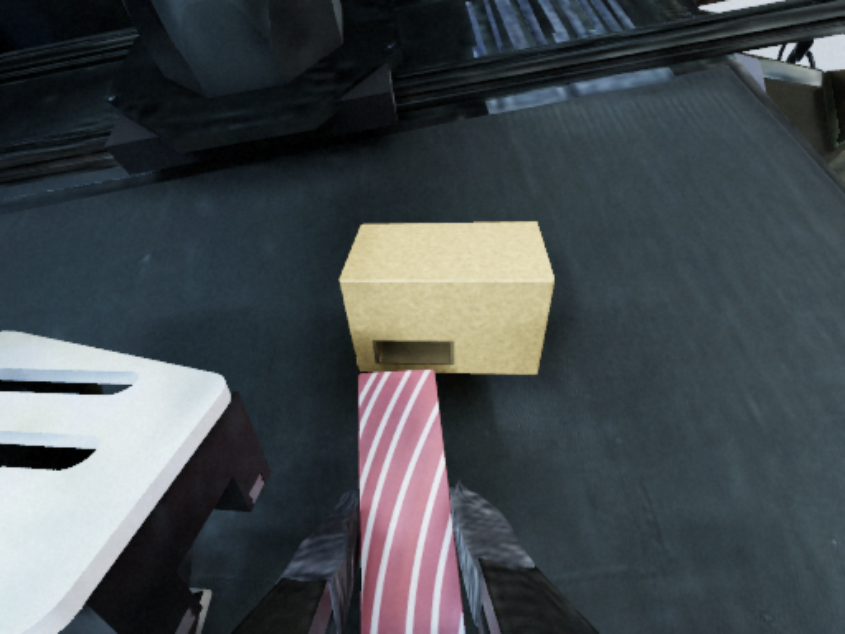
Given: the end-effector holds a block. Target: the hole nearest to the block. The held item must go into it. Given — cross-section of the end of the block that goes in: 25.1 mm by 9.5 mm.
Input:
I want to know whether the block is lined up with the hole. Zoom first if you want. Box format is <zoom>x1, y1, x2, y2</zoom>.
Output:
<zoom>200, 234, 600, 634</zoom>
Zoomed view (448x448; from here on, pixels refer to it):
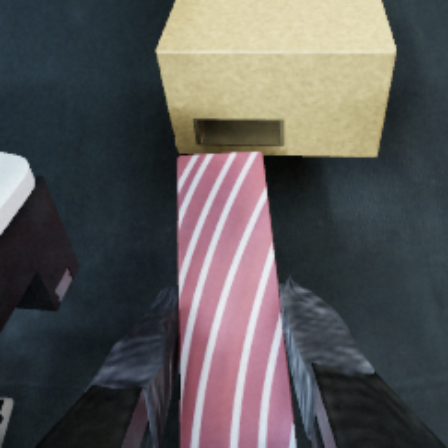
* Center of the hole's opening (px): [239, 132]
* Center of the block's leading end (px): [220, 159]
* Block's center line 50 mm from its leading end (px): [232, 345]
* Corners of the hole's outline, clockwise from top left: [197, 119], [279, 120], [280, 145], [201, 143]
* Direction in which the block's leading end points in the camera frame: [-0.09, -0.81, 0.57]
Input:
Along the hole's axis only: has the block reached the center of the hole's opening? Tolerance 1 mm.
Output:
No
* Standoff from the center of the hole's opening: 13.2 mm
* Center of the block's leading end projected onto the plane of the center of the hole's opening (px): [225, 128]
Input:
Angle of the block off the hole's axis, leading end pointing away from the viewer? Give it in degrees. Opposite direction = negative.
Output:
-14
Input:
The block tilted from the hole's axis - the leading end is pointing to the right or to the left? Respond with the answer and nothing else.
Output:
Left
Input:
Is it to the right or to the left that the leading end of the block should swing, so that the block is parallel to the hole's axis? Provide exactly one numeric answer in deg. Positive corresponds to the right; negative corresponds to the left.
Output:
11
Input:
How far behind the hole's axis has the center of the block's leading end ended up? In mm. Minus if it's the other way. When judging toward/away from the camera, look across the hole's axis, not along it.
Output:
-0.8
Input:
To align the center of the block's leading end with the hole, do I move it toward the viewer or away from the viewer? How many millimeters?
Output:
Away, 0.8 mm
